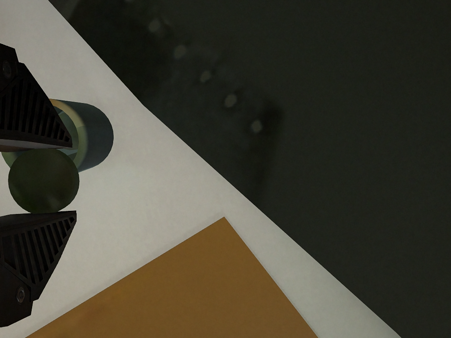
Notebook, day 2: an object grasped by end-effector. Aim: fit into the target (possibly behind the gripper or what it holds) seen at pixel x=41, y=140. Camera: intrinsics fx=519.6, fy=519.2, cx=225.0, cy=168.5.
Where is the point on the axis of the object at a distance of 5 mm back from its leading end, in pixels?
(42, 181)
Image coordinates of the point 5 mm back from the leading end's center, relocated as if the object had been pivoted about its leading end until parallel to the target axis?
(43, 181)
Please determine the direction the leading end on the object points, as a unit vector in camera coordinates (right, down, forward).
[0.02, -0.11, 0.99]
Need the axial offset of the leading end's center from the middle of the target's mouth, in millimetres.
25.7
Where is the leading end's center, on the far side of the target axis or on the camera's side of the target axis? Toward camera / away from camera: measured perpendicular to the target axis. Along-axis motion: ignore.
camera's side
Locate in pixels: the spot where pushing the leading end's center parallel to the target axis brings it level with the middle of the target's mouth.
(66, 173)
